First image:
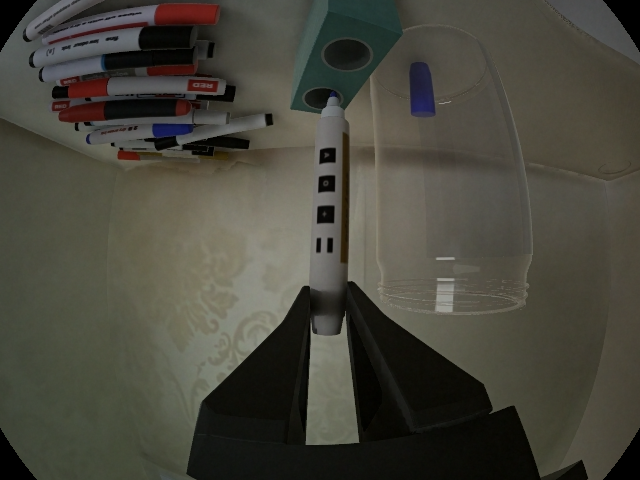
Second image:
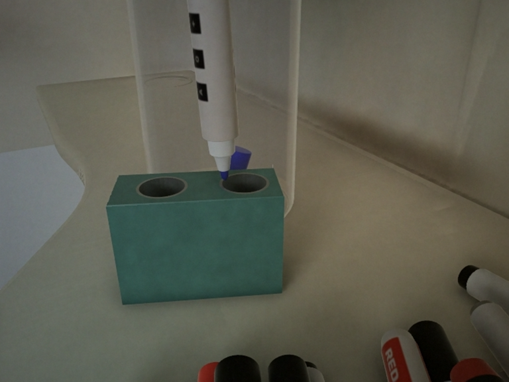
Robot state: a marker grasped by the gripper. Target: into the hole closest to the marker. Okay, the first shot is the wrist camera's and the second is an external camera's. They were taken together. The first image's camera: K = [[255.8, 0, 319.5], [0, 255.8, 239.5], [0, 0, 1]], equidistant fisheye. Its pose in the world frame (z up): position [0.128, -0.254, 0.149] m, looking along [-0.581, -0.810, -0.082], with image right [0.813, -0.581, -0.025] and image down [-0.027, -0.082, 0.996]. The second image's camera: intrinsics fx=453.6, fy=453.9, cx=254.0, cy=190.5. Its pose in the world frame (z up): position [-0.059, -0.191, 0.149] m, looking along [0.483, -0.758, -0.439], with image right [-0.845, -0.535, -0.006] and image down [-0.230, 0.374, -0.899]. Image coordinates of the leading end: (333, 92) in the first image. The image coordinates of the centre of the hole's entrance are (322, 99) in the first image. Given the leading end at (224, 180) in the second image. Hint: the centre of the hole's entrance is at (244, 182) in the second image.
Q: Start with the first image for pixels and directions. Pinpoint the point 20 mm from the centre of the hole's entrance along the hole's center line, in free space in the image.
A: (322, 127)
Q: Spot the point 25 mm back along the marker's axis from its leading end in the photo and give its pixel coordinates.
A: (332, 127)
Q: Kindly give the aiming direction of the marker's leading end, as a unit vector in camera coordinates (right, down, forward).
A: [0.04, -0.99, 0.14]
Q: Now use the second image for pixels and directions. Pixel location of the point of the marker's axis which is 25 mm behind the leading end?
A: (220, 131)
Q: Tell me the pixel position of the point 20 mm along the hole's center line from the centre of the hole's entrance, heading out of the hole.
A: (243, 143)
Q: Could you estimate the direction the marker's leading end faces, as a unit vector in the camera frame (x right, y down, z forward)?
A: [0.05, 0.88, 0.47]
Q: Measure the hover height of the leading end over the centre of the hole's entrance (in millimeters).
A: 0 mm
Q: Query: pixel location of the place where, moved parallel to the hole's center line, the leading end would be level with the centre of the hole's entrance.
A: (224, 180)
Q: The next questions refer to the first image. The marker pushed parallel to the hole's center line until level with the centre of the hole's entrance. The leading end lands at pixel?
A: (333, 91)
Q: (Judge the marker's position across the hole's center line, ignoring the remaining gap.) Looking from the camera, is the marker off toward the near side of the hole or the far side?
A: Near side
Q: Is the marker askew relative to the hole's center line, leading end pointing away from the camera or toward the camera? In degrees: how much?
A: Away, 3°
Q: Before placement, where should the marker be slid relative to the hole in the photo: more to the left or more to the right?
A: It should be slid more to the left.
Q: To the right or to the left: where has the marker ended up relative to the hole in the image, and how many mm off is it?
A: To the right, 6 mm
